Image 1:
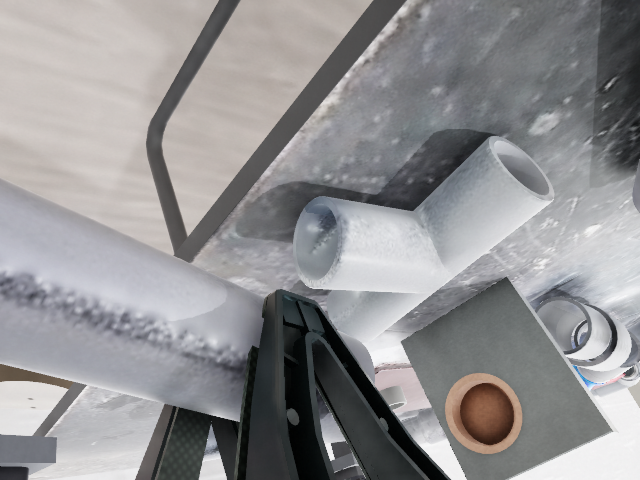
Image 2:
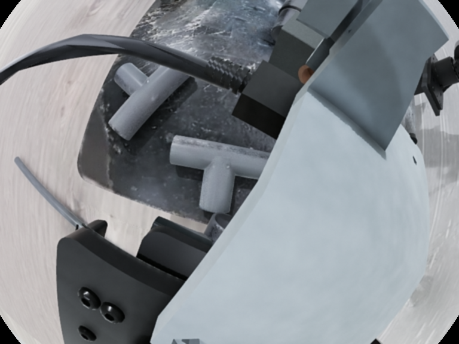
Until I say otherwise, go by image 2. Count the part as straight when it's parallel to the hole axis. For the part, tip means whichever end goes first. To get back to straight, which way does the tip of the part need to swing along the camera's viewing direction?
Away from the camera

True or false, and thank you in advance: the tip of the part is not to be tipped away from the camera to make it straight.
False

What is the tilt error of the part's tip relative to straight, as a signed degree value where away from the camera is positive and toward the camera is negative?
-14°
